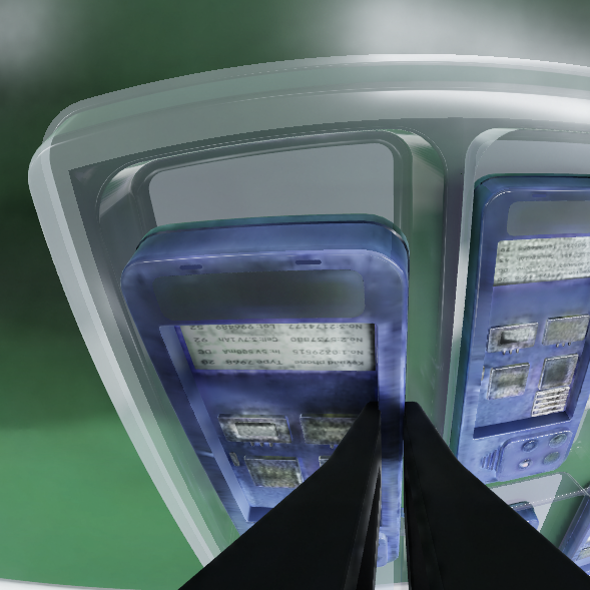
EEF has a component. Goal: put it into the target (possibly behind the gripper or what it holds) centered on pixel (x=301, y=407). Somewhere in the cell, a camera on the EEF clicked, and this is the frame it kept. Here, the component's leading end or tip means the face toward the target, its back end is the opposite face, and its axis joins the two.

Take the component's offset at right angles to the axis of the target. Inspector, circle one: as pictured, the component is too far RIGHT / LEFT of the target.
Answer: Right

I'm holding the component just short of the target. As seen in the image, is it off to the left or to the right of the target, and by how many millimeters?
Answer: To the right, 1.3 mm

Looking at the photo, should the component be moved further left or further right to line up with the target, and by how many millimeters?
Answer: Further left, 1.3 mm

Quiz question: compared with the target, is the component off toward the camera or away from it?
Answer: Toward it

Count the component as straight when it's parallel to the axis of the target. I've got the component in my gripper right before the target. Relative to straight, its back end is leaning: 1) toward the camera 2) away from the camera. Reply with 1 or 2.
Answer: 2

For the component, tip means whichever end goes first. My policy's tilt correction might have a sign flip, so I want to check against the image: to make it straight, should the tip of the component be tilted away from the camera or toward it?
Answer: The tip should be tilted away from the camera.

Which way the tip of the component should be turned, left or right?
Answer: It should be turned to the left.

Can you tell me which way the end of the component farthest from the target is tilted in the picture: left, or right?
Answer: Left
